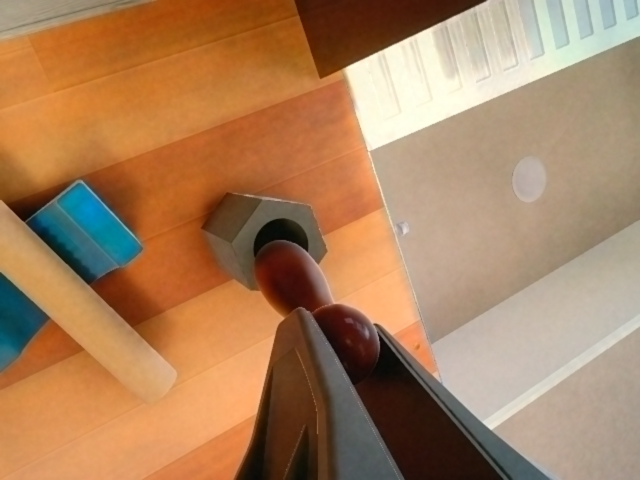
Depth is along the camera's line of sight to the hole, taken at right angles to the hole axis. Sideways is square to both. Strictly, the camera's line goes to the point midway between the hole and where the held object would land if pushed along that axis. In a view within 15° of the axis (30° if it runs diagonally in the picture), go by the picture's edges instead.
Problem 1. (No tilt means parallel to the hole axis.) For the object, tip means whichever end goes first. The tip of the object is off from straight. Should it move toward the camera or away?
toward
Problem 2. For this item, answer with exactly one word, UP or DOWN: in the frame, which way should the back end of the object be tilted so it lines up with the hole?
UP
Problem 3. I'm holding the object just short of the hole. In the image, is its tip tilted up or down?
Up
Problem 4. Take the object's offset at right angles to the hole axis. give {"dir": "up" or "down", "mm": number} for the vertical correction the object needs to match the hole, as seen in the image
{"dir": "up", "mm": 5.5}
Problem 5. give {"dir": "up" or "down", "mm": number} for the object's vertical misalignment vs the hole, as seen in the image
{"dir": "down", "mm": 5.5}
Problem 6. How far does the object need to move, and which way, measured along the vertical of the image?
5.5 mm toward the top
